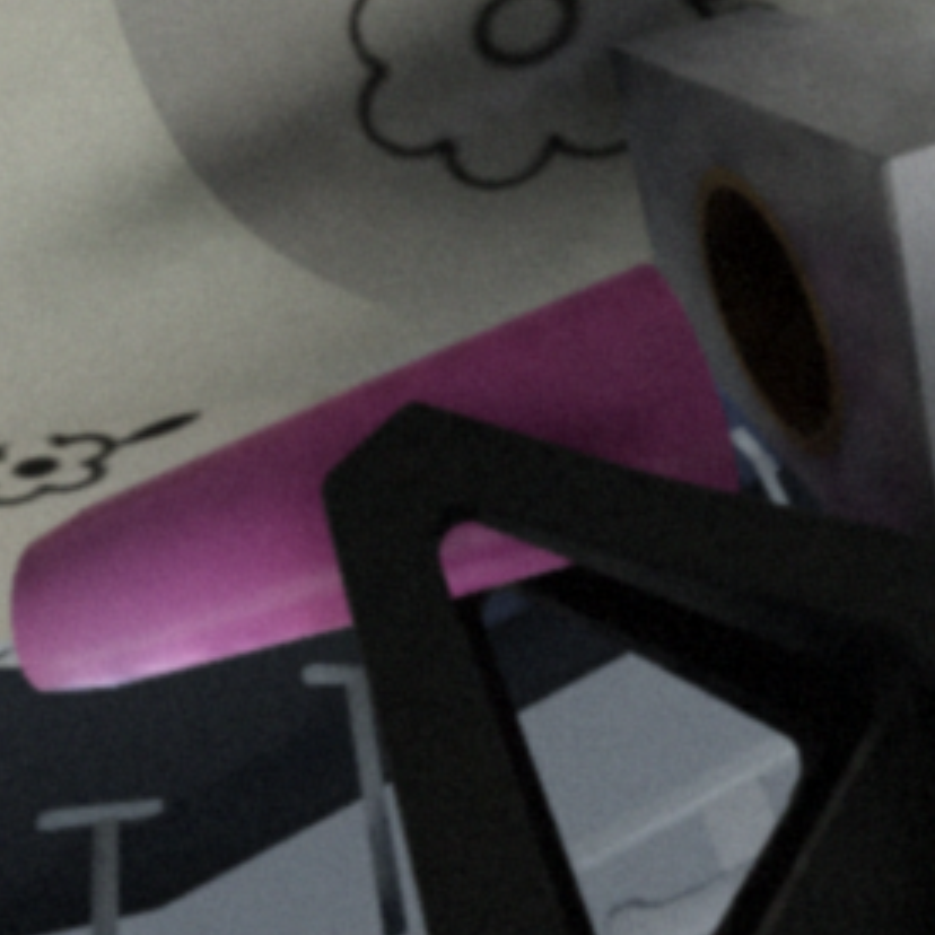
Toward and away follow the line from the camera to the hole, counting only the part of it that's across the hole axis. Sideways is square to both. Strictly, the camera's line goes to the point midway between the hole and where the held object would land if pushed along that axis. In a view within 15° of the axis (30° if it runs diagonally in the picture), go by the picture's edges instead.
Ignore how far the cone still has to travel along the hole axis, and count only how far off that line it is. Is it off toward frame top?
No

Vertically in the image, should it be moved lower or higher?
Higher
